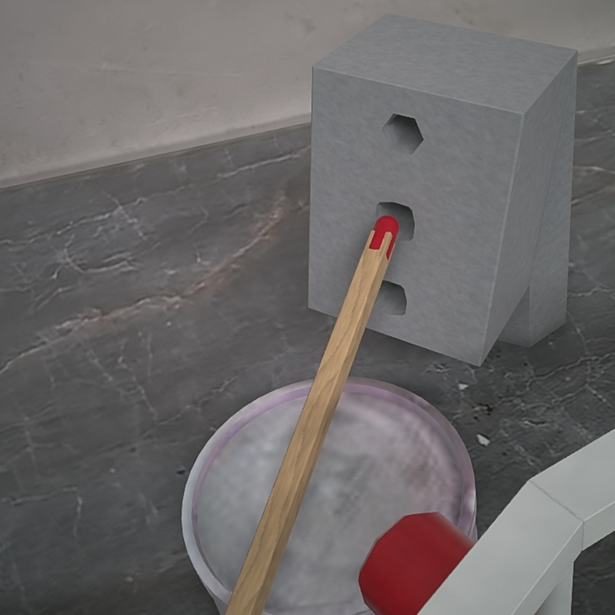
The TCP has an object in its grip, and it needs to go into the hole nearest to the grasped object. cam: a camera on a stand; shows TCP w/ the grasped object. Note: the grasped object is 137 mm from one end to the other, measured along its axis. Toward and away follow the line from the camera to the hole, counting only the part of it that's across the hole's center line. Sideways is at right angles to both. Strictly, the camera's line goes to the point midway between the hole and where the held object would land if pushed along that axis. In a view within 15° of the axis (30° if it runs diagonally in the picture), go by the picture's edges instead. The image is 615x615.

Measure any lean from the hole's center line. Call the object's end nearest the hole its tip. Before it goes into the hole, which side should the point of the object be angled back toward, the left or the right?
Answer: It should be angled back toward the right.
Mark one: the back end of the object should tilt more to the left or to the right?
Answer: left
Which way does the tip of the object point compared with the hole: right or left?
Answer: Left
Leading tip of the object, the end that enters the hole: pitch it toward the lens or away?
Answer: Away
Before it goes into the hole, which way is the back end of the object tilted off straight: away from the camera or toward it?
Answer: The back end is tilted 16° away from the camera.
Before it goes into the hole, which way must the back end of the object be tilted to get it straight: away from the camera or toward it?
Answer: The back end must be tilted 16° toward the camera.
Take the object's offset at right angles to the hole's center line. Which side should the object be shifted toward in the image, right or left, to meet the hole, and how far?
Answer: Right, 1.7 mm
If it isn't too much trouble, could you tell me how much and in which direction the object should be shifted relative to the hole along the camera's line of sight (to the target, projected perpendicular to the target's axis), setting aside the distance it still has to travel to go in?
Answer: 1.0 mm away from the camera
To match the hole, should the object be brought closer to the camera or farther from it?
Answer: Farther
